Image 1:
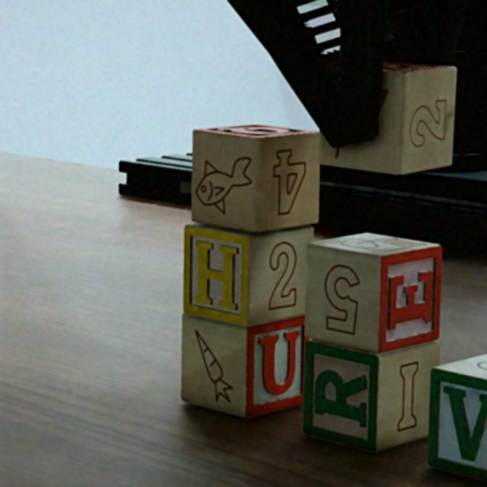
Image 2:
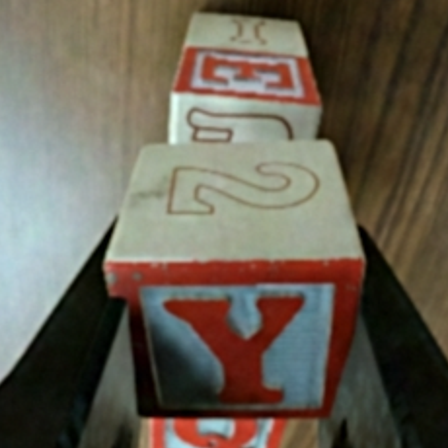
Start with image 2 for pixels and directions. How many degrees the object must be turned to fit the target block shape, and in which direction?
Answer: 7° clockwise
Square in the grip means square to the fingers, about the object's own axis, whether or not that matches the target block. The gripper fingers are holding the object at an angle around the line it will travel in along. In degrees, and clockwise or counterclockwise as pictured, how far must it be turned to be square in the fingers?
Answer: 5 degrees, clockwise
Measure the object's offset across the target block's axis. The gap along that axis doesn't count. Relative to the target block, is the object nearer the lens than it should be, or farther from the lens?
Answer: Nearer
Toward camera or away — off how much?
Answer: 3.2 mm toward the camera.
